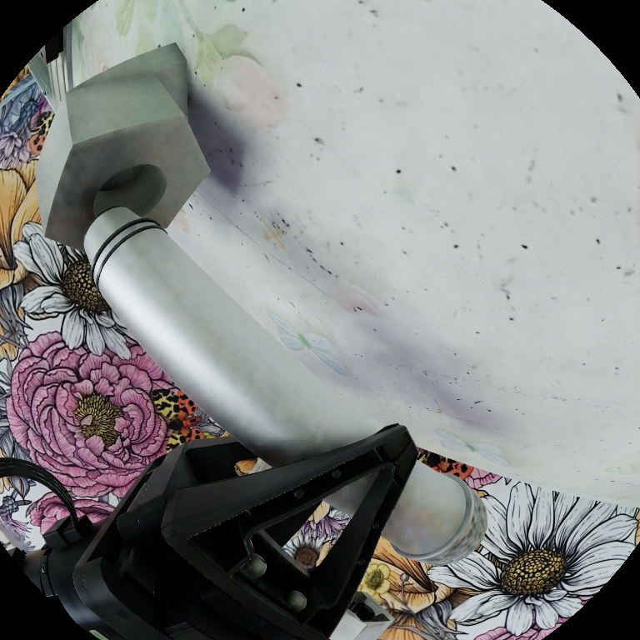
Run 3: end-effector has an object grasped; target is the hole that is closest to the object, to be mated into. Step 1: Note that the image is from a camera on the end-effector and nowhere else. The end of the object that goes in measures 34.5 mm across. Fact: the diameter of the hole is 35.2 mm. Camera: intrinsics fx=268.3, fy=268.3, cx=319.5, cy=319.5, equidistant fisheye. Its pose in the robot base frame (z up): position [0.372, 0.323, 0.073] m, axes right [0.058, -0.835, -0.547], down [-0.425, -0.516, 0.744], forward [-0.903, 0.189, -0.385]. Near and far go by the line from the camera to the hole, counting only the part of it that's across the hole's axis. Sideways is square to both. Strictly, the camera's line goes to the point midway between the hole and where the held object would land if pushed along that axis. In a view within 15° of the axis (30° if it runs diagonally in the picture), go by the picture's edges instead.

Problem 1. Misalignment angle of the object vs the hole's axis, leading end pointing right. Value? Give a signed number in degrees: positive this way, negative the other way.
-11.8
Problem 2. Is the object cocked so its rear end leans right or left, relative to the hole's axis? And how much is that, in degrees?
Right, 11.8°
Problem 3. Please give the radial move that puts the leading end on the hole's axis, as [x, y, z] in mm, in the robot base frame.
[-2.3, -3.5, -14.1]
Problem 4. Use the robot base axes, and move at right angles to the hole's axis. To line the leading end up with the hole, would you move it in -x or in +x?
-x
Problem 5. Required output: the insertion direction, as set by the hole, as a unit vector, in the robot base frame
[0.35, 0.89, -0.28]
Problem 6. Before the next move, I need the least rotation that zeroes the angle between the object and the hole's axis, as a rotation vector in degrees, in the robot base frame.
[-11, 4, 0]
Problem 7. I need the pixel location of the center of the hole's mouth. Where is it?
(130, 196)
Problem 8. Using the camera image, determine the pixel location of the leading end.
(107, 230)
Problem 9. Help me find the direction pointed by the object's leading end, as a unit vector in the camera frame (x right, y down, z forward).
[-0.71, -0.69, -0.13]
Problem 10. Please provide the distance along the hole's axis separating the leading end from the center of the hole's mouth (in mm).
10.6 mm
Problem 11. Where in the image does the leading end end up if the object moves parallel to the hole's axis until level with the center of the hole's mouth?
(101, 212)
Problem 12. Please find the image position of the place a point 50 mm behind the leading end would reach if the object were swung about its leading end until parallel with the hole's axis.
(158, 335)
